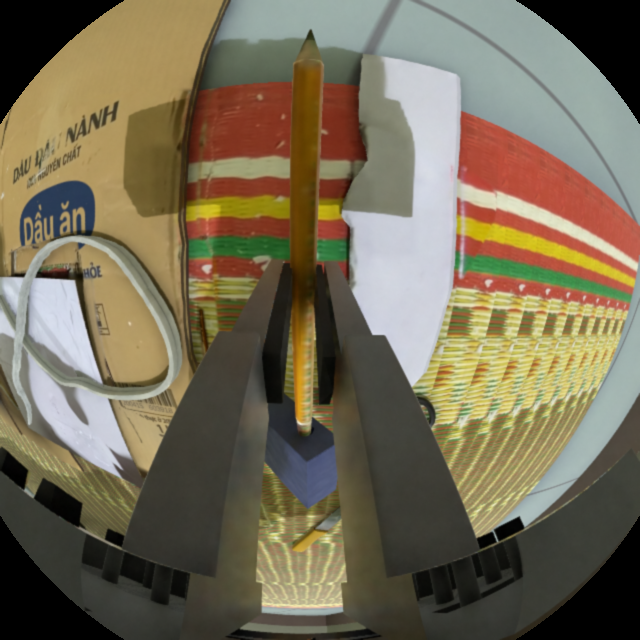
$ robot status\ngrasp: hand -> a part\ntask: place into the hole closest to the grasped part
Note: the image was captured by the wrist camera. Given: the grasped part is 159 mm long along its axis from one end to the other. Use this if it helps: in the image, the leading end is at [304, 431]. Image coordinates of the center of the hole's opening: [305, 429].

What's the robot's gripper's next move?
Tilt the part's back end 12 degrees away from the viewer, pivoting on its leading end. Shift the part 1 mm to the right and 2 mm away from the viewer. Then guide it straight in.
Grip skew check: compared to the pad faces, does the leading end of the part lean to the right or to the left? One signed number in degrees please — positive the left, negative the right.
-1
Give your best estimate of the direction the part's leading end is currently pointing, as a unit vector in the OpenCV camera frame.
[-0.04, 0.83, 0.55]
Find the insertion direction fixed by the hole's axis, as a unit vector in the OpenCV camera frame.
[-0.03, 0.93, 0.36]
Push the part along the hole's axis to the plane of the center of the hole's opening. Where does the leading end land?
[304, 432]
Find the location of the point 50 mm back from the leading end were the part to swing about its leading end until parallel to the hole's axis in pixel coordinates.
[303, 346]
